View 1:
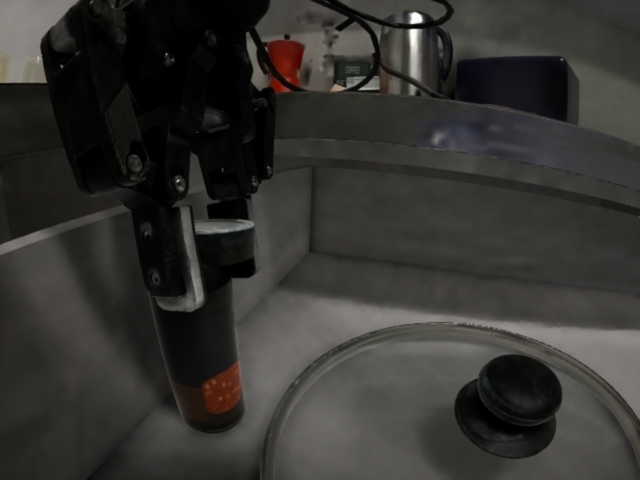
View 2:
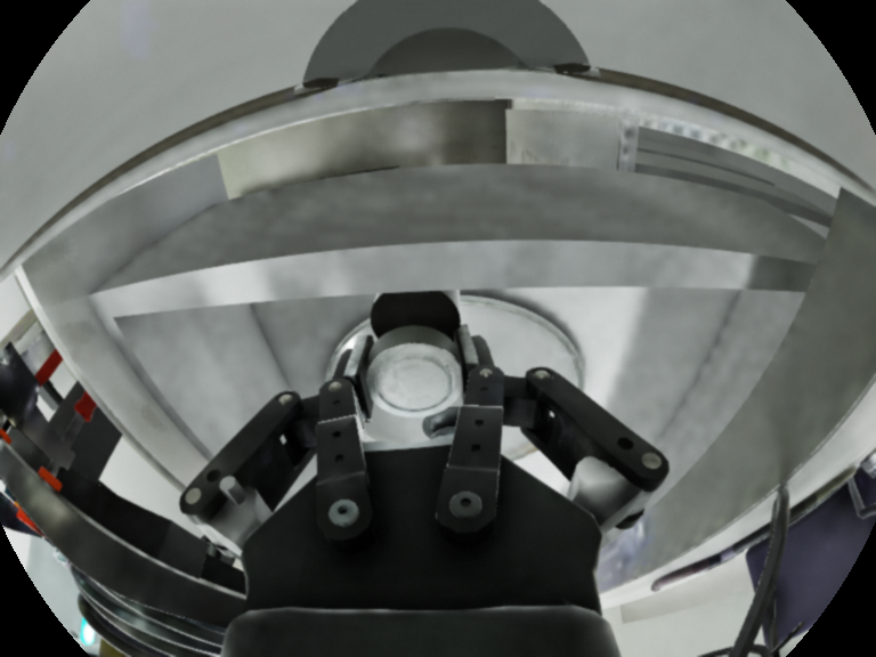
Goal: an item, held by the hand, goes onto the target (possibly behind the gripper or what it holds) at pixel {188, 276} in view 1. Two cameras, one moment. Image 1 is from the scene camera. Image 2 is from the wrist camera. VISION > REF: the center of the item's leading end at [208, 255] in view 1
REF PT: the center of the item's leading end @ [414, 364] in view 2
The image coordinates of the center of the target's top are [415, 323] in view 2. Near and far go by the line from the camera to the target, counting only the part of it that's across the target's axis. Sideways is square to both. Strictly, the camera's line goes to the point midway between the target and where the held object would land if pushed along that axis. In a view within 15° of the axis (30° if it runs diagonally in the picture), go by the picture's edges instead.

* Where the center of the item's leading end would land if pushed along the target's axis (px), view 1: [210, 282]
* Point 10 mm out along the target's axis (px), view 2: [412, 337]
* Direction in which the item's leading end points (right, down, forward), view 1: [-0.01, 0.98, 0.18]

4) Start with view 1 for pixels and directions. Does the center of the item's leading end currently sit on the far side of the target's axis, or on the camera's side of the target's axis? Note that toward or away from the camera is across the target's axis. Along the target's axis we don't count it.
Camera's side

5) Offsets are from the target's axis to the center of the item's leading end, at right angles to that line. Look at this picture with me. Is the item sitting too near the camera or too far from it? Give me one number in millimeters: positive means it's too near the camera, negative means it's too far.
+8.9 mm

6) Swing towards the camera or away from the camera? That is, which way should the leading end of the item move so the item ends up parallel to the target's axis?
Away

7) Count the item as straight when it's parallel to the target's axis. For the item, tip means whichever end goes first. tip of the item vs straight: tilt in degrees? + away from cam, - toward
-8°
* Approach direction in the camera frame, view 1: [-0.05, 0.95, 0.30]
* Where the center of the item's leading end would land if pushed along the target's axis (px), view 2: [416, 345]
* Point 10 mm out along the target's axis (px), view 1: [186, 255]
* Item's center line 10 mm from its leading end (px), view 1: [206, 231]
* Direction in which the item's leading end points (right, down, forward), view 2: [-0.08, -0.54, 0.84]
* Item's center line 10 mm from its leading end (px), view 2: [414, 380]

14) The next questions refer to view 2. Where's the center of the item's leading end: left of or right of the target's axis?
Right

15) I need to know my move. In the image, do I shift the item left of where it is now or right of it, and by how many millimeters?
Left of it, 2.0 mm
